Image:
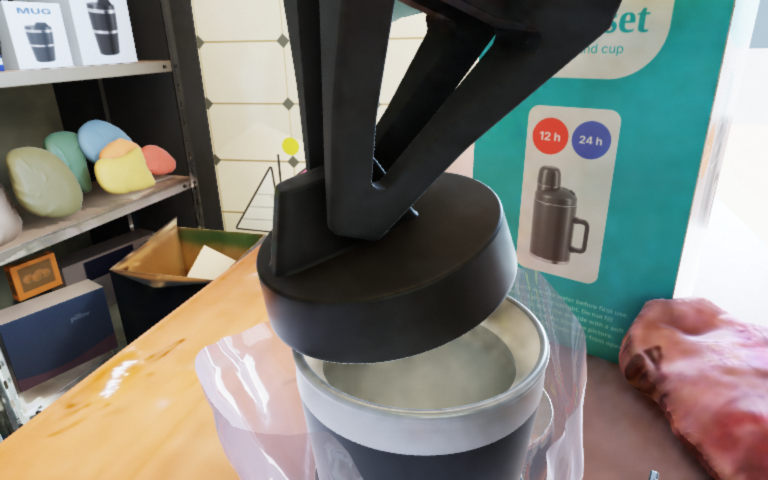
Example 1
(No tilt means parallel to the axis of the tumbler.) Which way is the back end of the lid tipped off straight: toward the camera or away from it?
The back end is tipped toward the camera.
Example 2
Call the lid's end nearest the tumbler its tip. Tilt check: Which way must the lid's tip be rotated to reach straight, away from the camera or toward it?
The tip must be rotated 9° toward the camera.
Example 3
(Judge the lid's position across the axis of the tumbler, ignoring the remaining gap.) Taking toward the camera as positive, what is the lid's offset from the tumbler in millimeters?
-15 mm
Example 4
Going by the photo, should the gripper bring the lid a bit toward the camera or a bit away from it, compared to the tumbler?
A bit toward the camera, 15 mm.
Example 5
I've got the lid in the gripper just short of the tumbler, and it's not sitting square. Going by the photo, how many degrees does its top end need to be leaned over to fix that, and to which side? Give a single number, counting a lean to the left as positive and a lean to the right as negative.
-12°
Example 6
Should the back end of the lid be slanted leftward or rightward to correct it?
It should be slanted rightward.
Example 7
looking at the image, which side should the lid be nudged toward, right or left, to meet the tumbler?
right
